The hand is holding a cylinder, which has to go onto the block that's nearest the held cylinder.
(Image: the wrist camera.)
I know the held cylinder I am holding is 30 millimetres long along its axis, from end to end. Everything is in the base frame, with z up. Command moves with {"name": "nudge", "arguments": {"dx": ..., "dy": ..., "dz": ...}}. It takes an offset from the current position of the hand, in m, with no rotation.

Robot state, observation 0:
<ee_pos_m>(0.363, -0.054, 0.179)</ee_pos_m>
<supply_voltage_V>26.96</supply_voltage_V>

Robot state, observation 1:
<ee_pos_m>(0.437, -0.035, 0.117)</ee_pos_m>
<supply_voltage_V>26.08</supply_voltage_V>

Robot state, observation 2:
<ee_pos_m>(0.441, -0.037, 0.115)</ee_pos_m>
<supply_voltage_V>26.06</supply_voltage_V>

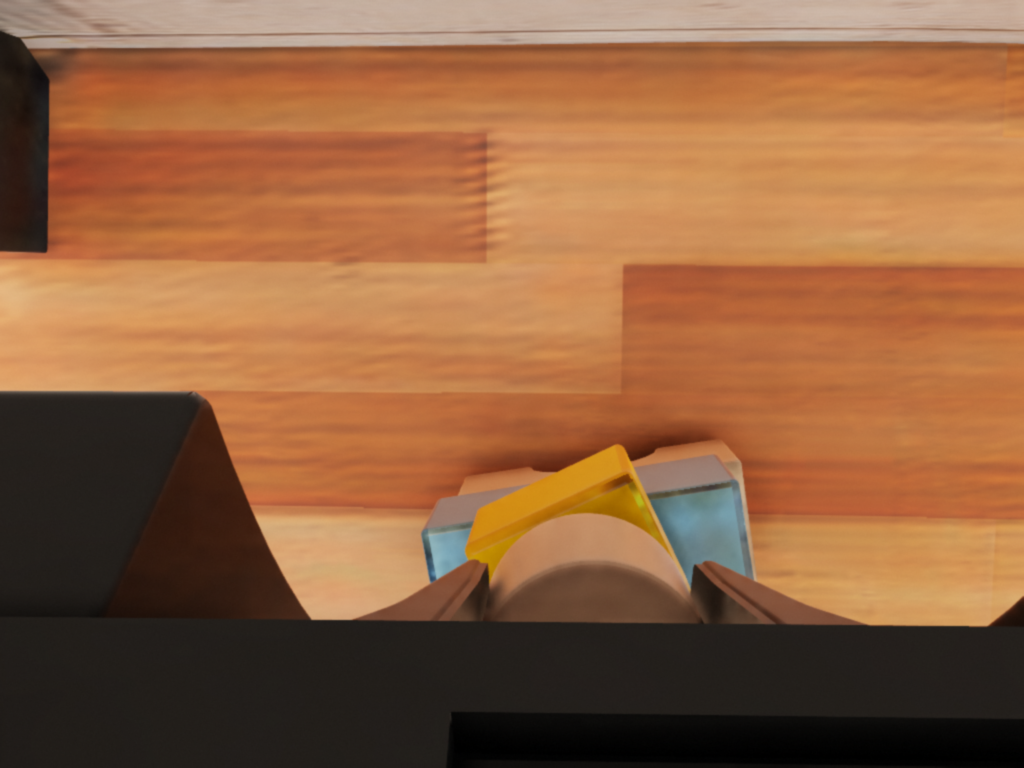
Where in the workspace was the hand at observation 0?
(0.363, -0.054, 0.179)

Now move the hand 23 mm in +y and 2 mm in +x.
{"name": "nudge", "arguments": {"dx": 0.002, "dy": 0.023, "dz": 0.000}}
